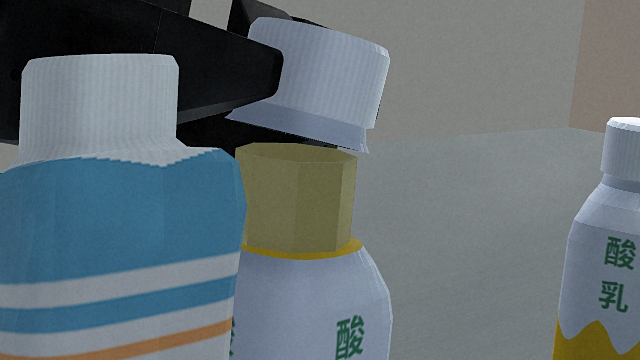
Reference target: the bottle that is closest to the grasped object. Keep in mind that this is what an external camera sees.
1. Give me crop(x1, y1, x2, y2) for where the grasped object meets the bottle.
crop(200, 0, 450, 250)
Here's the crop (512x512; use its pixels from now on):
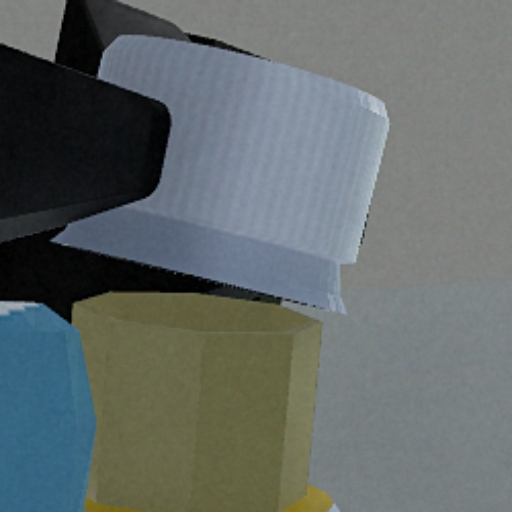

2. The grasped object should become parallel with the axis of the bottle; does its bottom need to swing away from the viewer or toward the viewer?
Away

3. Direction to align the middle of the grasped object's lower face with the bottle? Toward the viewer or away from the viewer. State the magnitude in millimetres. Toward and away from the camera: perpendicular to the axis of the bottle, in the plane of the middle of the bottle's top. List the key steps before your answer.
Bottom at [199, 278], bottle at [198, 312]
Gap along the axis ≈ 4.3 mm
Pushed straight on, it lands at [197, 312]
Its miss has a component of 0.4 px toward the viewer
Scale that way ≈ 1.28 px/mm
Offset = 0.4 / 1.28 = 0.3 mm
Answer: 0.3 mm away

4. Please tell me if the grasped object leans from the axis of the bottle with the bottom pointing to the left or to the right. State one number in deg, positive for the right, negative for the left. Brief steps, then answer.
Bottom at [199, 278]
20 mm back along its center line: [238, 122]
If it were straight, that would be at [213, 118]
The difference has a component of 25.6 px to the right
At about 8.06 px/mm, that's 25.6 / 8.06 = 3.2 mm
Its upper end leans asin(3.2 / 20) = 9° that way, so its bottom points to the left
Answer: -9

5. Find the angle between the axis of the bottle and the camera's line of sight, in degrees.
81

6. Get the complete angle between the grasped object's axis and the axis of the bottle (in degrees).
13
